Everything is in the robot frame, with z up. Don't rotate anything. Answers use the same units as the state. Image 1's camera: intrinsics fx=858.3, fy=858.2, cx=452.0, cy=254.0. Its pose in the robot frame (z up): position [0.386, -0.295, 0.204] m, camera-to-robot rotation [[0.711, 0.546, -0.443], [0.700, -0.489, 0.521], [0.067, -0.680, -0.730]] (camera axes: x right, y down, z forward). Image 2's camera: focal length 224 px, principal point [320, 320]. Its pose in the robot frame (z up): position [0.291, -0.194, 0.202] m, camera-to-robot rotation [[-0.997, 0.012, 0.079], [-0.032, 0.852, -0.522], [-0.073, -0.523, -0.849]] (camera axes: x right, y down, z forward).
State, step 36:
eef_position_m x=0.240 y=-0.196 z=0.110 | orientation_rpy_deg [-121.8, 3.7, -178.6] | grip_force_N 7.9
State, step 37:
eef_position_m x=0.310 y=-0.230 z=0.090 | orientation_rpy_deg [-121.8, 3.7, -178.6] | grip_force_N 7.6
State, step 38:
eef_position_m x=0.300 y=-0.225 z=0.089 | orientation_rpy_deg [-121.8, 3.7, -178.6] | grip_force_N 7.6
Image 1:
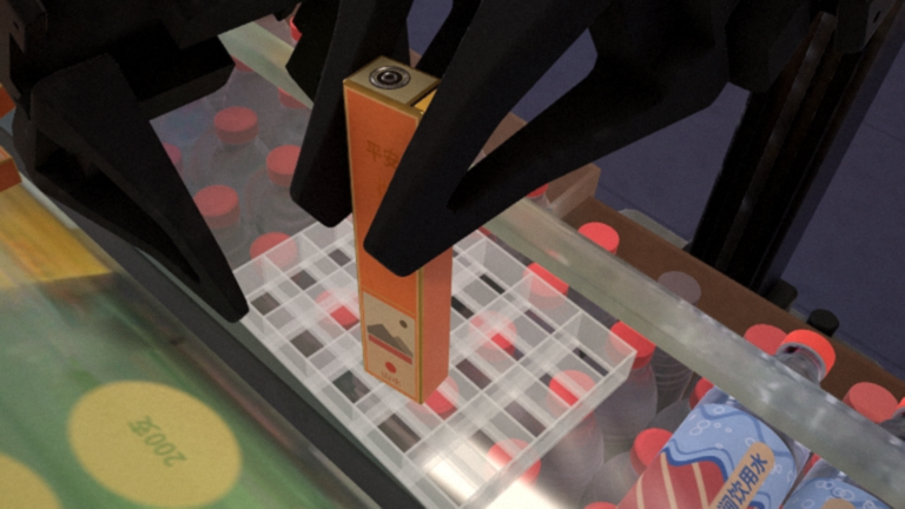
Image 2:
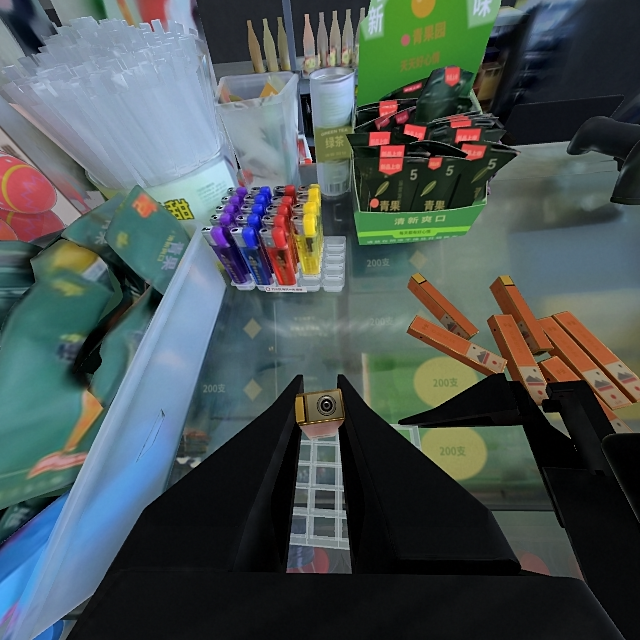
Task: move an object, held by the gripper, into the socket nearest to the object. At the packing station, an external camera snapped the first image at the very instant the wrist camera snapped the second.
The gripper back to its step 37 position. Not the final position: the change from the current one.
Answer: x=0.010 y=-0.005 z=0.001
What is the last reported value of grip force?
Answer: 7.6 N
